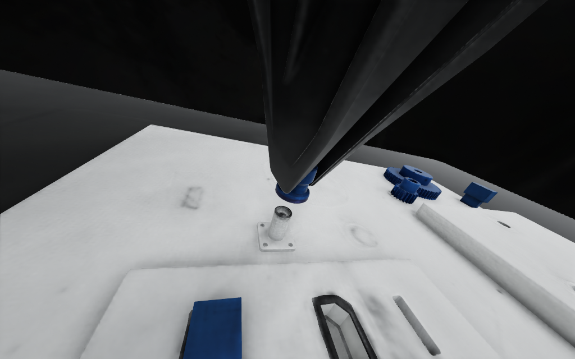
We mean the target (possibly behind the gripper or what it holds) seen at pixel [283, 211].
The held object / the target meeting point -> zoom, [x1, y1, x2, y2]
[240, 150, 340, 250]
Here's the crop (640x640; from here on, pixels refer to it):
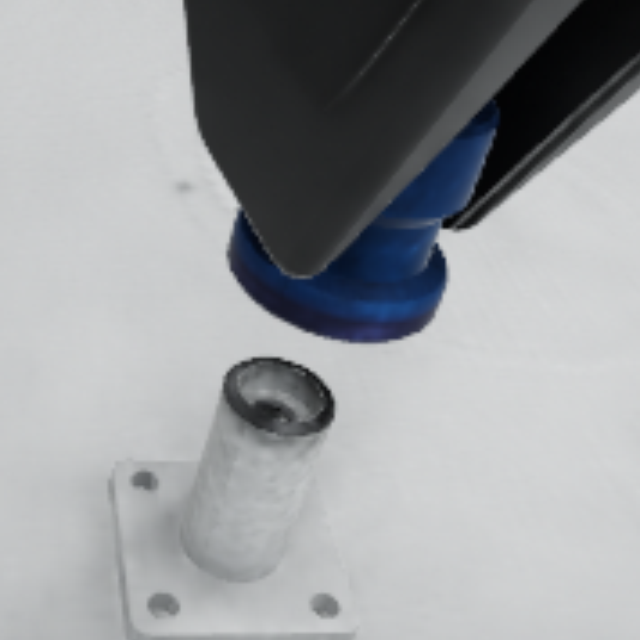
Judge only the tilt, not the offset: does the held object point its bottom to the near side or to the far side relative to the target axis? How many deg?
far side, 1°
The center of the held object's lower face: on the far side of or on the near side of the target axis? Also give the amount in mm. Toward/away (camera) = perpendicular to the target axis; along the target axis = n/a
near side, 1.6 mm
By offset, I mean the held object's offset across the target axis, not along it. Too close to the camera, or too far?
Too close.
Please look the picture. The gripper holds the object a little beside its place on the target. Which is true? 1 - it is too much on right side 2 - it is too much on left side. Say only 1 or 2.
1
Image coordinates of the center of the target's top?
(281, 390)
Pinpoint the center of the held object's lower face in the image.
(331, 279)
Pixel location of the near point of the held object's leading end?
(312, 338)
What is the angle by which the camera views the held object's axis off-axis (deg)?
59°
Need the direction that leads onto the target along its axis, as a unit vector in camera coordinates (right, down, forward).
[-0.26, 0.85, 0.45]
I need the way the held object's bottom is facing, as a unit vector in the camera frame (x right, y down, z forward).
[-0.25, 0.85, 0.46]
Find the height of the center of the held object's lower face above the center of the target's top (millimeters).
11.1 mm
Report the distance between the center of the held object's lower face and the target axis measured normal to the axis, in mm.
1.8 mm
